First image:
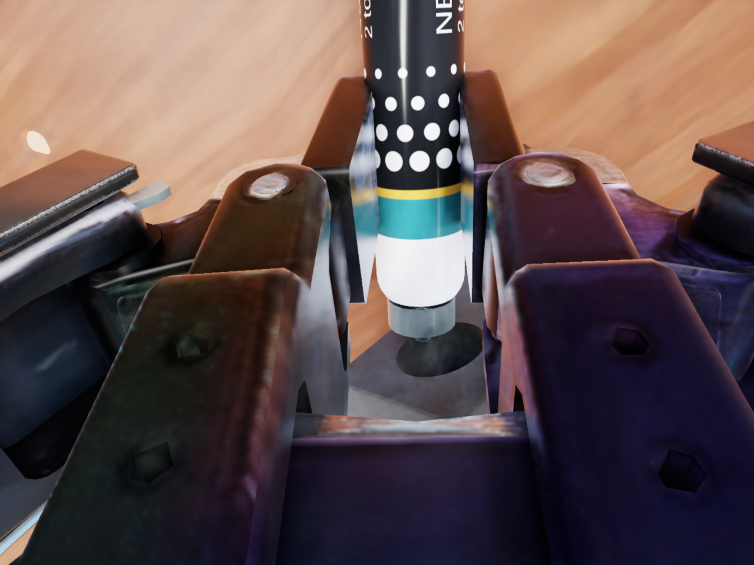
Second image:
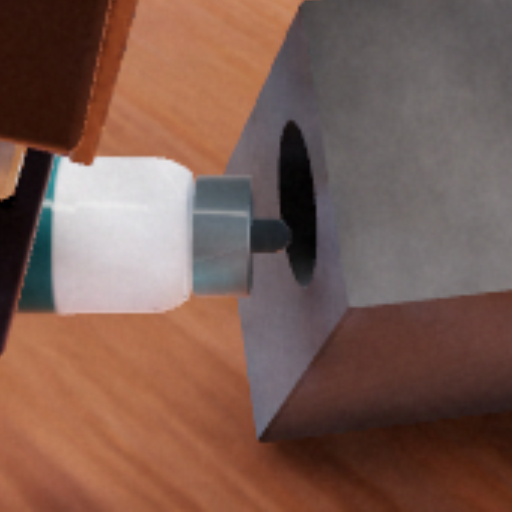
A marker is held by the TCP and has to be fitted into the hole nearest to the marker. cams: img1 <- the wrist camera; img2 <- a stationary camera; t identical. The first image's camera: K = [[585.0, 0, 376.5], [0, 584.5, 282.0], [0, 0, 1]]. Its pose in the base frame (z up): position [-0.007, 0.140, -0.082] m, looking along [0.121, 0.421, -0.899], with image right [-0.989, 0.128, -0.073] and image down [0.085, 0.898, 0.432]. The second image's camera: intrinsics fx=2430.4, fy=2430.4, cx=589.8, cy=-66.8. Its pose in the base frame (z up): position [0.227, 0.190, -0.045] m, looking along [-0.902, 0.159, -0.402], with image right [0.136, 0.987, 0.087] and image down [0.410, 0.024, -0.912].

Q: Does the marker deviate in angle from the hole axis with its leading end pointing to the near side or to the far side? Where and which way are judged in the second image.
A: Near side
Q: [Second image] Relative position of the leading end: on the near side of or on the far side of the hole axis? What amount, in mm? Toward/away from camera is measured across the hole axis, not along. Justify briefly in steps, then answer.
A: The second image: leading end at (290, 235), hole at (297, 203)
The first image: leading end at (422, 341), hole at (440, 348)
Let g be the gap along the axis, d the offset away from the second image's camera, and s the offset downward in the second image
s ≈ 3.4 mm
In the second image it looks 1.0 mm out along the axis: 0.98 g + 0.21 d = 1.0
In the first image it looks -2.9 mm across the axis (right is positive): 0.92 d - 0.39 s = -2.9
Solving: g = 1.4 mm, d = -1.7 mm
Answer: Near side, 1.7 mm
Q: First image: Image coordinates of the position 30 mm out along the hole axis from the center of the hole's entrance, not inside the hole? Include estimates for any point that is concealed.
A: (392, 208)
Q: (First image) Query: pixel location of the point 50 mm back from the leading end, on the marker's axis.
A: (413, 75)
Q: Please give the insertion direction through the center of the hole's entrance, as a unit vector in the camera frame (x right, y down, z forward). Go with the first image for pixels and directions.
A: [0.32, 0.86, 0.39]
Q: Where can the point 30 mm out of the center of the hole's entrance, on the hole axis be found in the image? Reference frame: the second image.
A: (16, 231)
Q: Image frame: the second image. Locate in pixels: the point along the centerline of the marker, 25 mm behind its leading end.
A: (55, 235)
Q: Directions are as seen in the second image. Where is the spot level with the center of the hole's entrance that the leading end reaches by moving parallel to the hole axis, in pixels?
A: (303, 234)
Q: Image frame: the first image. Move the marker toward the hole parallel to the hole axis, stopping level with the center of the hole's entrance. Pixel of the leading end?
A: (424, 346)
